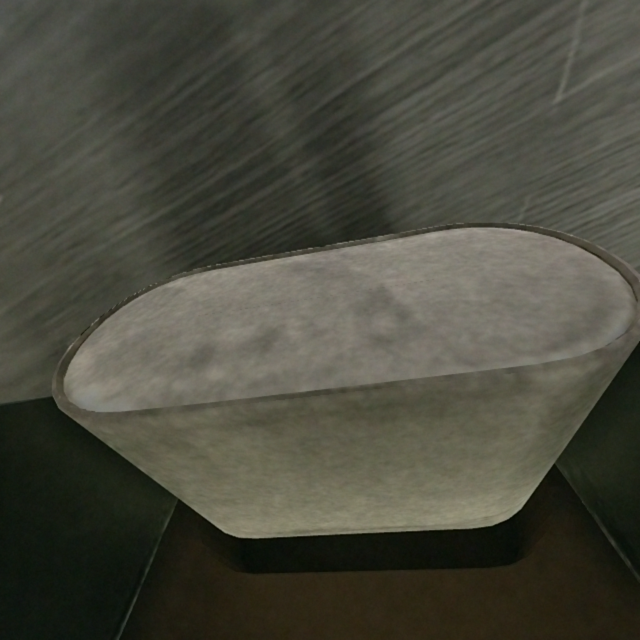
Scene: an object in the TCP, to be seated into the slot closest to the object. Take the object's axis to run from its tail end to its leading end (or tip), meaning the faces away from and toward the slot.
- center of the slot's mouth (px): x=356, y=468
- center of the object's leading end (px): x=352, y=449
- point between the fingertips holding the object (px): x=336, y=350
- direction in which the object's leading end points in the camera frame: [0.19, 0.76, 0.62]
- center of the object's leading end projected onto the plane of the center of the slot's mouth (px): x=353, y=455
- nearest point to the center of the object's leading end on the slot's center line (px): x=355, y=463

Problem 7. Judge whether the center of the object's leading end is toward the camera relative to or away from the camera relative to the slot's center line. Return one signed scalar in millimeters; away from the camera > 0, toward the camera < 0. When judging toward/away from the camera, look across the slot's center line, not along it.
3.2

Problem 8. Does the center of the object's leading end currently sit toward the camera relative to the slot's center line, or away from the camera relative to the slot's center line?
away
